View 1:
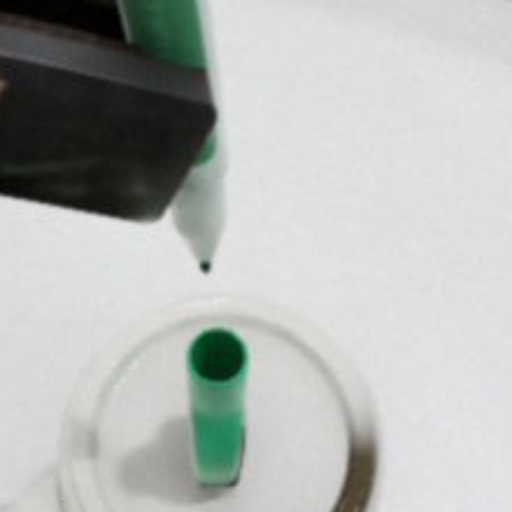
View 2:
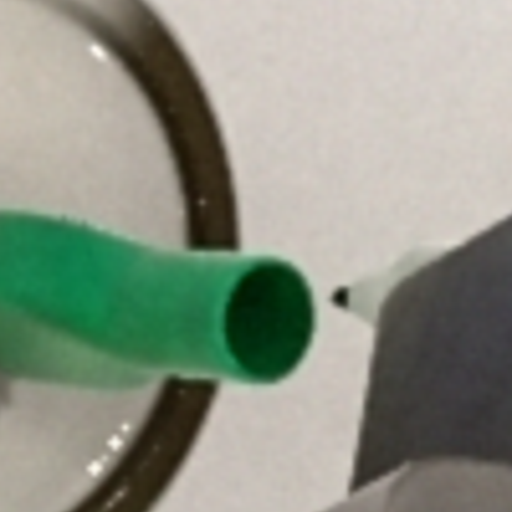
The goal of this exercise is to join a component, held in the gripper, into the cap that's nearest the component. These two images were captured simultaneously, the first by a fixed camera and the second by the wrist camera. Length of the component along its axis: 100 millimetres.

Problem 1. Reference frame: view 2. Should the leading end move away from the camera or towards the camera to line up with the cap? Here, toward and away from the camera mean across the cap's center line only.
Away

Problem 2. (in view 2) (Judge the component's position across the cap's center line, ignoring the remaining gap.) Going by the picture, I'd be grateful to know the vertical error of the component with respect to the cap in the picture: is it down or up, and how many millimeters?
Up, 2.2 mm

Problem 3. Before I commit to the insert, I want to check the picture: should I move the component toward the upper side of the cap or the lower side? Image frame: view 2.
Move it toward the lower side in the picture.

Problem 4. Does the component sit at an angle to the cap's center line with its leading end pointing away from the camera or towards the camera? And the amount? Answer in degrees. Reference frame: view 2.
Away, 7°

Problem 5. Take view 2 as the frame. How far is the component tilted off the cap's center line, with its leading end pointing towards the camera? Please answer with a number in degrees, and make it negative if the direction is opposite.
-7

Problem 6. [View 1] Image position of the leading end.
(206, 274)

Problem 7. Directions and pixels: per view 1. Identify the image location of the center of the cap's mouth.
(217, 355)

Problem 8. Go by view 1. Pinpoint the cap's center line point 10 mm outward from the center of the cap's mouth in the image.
(217, 329)

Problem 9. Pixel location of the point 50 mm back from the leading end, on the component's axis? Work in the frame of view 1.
(166, 9)

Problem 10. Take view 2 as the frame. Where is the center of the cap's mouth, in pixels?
(268, 320)

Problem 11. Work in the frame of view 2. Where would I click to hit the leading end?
(328, 297)

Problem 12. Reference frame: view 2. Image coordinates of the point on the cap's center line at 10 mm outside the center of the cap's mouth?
(345, 327)

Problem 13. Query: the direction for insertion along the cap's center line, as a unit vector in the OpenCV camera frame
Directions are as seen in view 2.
[-0.70, 0.04, 0.71]

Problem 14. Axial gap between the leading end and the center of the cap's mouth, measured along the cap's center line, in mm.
15.3 mm

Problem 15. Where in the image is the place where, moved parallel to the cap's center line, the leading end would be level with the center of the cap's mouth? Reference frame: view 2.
(209, 288)

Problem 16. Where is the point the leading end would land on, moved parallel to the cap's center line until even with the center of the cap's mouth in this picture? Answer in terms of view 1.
(207, 319)

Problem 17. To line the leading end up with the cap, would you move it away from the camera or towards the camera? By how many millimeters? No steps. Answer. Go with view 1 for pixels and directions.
Towards, 6.6 mm

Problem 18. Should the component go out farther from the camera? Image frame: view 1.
No
